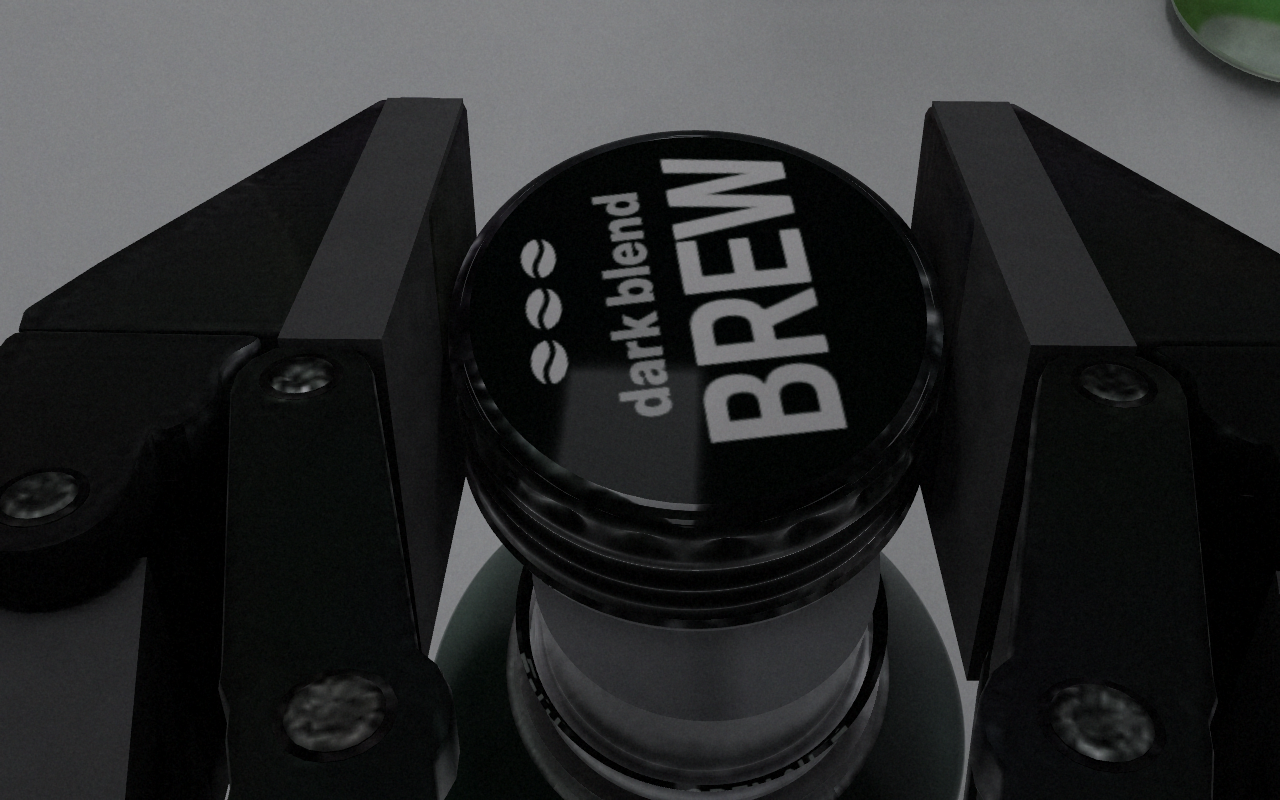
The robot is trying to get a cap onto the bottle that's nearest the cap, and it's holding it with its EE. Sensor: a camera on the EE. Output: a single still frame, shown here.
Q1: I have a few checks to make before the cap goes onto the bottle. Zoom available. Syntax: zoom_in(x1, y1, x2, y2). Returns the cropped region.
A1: zoom_in(350, 0, 1090, 740)
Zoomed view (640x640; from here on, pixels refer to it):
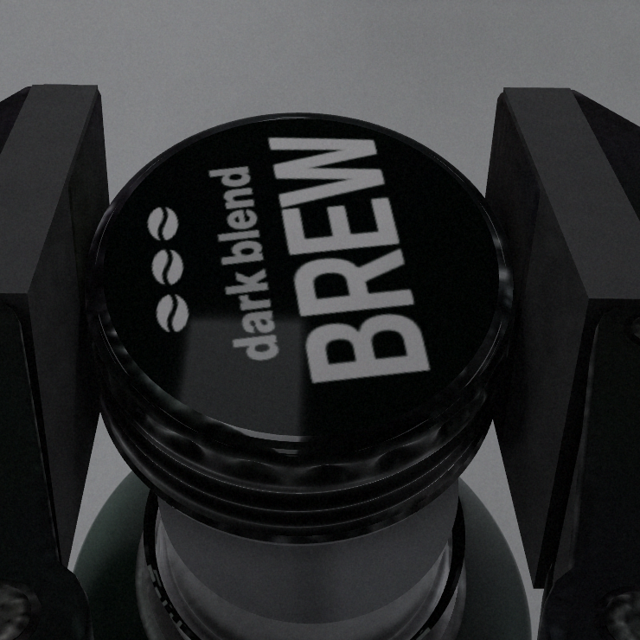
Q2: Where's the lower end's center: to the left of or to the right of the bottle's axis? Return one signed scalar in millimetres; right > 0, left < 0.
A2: -1.7
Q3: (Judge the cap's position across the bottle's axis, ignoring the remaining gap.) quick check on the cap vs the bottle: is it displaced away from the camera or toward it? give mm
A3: away from the camera, 1.6 mm
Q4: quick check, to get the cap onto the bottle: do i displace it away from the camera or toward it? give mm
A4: toward the camera, 1.6 mm
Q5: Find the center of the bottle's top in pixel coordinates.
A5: [307, 477]
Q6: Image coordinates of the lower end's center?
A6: [295, 371]
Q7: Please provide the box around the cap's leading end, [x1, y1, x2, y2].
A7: [101, 221, 490, 551]
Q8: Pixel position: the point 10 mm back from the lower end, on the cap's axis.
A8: [297, 313]
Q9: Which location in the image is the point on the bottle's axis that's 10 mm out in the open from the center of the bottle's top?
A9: [309, 435]
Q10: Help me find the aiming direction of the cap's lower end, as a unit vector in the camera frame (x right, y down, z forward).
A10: [0.02, 0.55, 0.84]
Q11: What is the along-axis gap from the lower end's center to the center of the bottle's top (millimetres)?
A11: 20.0
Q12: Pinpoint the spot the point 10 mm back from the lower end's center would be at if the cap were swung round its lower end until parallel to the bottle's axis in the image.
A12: [297, 314]
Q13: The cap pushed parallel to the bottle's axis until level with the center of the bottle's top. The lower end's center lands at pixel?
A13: [292, 464]
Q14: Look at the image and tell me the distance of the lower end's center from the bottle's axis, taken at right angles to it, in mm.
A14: 2.3
